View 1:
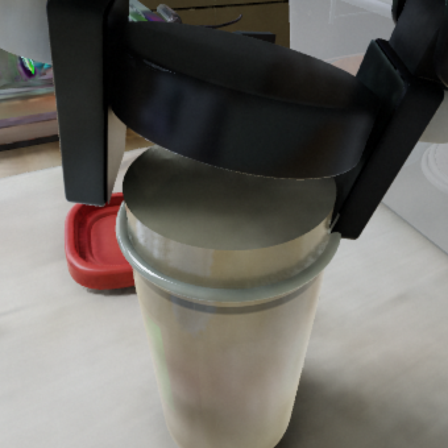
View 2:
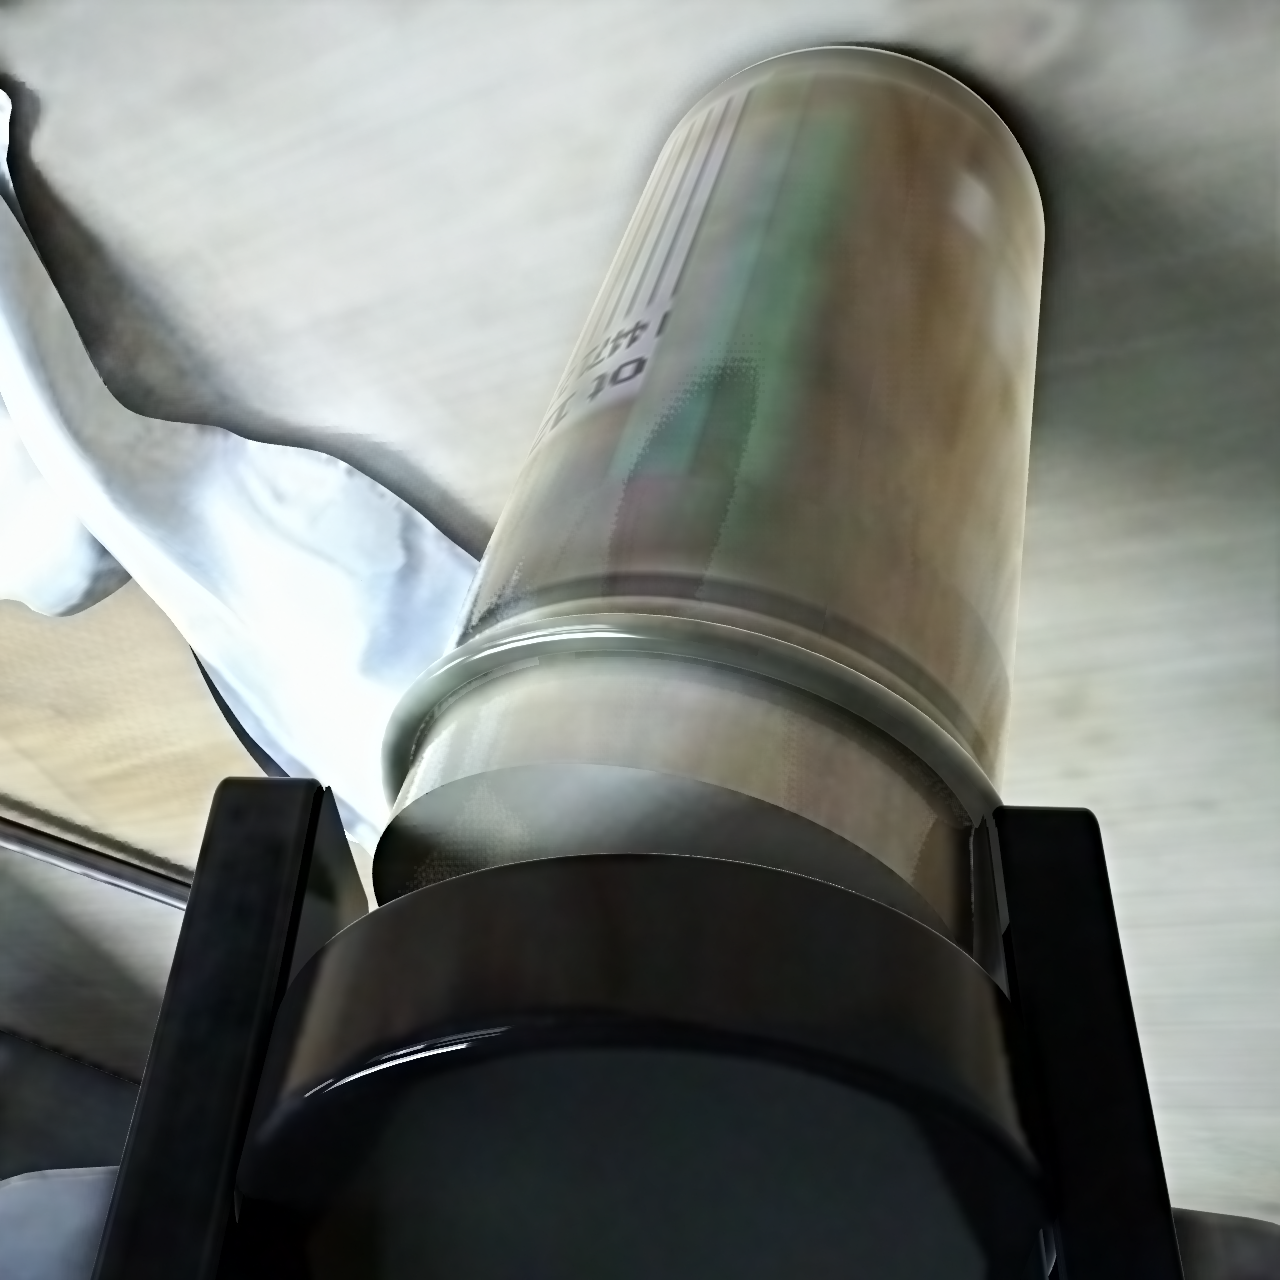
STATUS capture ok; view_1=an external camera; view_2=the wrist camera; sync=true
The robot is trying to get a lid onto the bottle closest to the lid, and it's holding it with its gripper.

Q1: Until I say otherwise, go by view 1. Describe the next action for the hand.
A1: Tilt the lid's tail end 10.4° to the left and 6.5° nearer to the camera, pivoting on its leading end. Shift the lid 2 mm to the left and 3 mm nearer to the camera. Then push it straight on.
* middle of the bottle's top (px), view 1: (231, 178)
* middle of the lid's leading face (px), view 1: (241, 118)
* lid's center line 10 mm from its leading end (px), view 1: (252, 67)
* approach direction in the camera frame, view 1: [-0.06, 0.75, 0.66]
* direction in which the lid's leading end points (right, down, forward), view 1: [-0.24, 0.80, 0.55]
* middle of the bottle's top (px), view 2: (660, 955)
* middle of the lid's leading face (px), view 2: (649, 1091)
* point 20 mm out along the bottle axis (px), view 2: (593, 1222)
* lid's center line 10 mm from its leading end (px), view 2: (643, 1238)
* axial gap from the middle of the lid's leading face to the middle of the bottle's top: 12 mm
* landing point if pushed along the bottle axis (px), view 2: (686, 936)
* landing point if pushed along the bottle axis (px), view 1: (239, 169)
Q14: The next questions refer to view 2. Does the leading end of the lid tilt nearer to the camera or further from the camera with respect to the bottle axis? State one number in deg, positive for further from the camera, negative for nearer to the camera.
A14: +7.1
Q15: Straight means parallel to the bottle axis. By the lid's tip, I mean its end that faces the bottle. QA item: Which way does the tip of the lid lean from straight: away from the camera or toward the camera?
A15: The tip leans 7.1° away from the camera.
